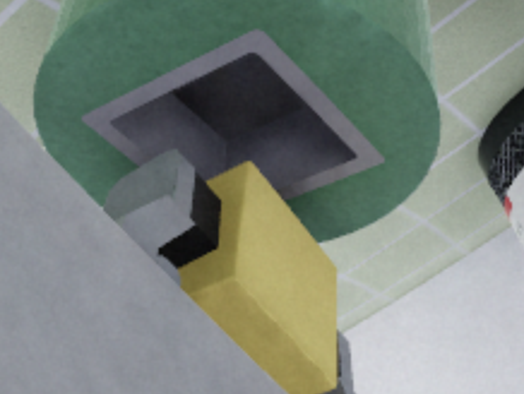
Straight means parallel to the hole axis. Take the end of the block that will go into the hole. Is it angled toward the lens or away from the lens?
Away from the lens

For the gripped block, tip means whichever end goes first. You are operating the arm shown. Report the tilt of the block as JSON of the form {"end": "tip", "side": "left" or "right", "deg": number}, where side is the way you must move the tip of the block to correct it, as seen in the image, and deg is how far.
{"end": "tip", "side": "left", "deg": 3}

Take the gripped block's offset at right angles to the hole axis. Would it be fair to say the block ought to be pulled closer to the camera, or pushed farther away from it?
pulled
